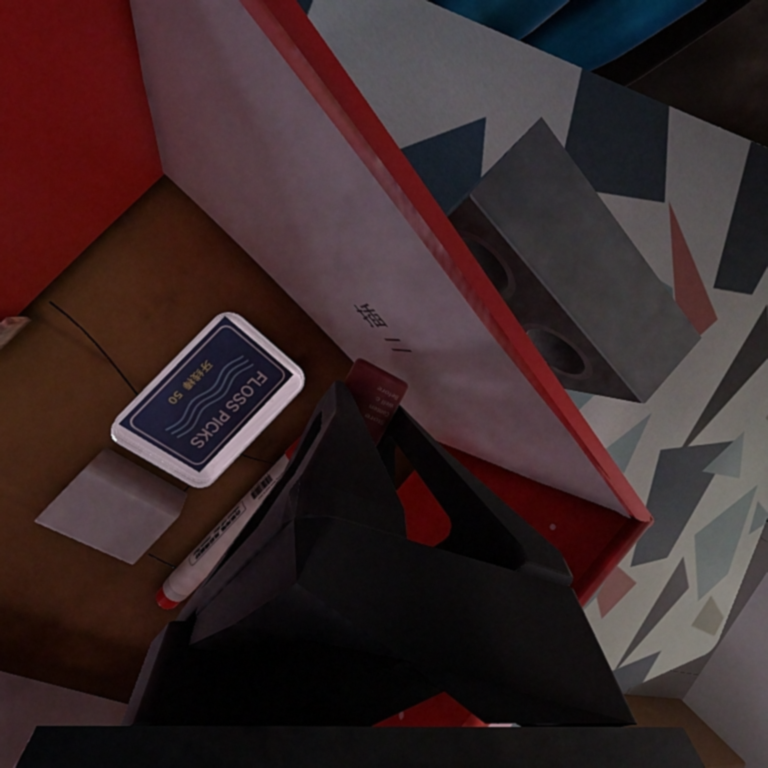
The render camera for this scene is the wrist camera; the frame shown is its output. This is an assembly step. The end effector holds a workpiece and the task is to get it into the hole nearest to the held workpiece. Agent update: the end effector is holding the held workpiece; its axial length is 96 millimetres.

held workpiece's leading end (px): (384, 370)
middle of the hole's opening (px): (479, 266)
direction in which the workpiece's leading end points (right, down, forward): [0.48, -0.88, -0.05]
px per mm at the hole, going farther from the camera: 1.3
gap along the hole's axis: 53.9 mm
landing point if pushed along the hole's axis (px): (478, 267)
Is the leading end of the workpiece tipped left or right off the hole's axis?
left
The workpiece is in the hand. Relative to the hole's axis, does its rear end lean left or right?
right
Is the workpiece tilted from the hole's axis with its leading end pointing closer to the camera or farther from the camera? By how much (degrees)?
closer, 5°
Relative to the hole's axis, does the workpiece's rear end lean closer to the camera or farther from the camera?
farther
